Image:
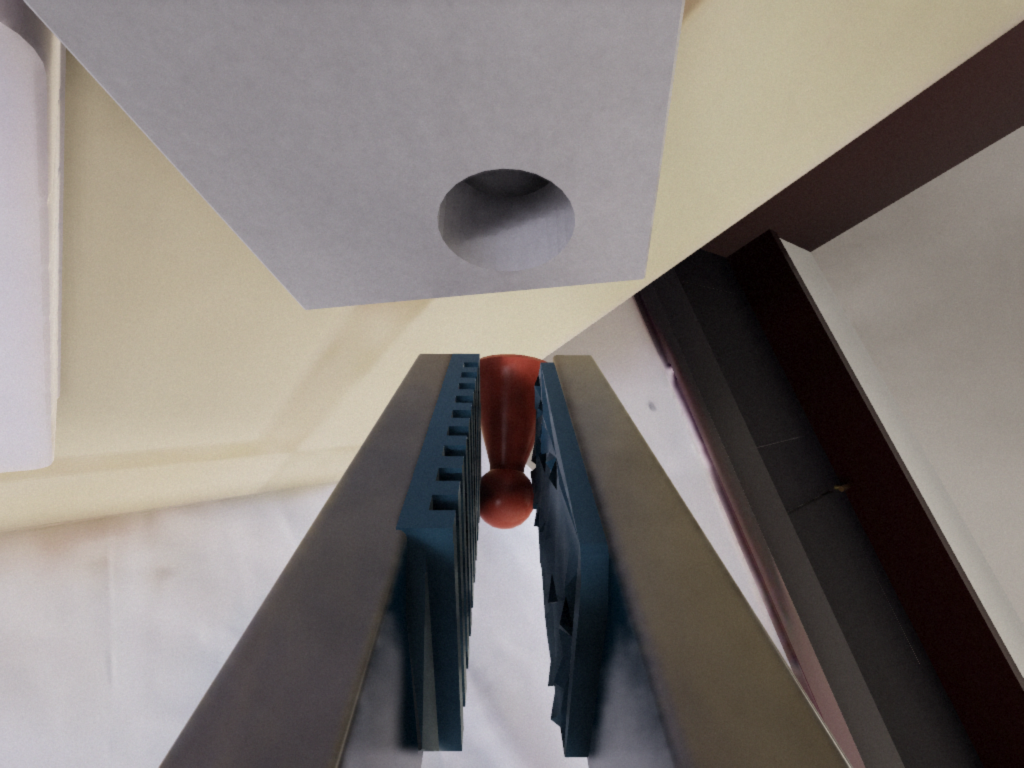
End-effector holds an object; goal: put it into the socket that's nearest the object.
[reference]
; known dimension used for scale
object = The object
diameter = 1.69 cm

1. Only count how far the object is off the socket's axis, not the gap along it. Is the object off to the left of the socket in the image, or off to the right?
It's off to the right.
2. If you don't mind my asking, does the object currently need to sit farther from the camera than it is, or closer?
closer
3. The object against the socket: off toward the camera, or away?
away
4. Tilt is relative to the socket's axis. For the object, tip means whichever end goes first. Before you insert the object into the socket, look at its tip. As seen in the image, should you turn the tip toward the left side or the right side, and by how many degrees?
The left side, 4 degrees
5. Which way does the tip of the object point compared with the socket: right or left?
Right
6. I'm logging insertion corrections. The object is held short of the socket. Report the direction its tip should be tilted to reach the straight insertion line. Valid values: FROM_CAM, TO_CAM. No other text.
FROM_CAM
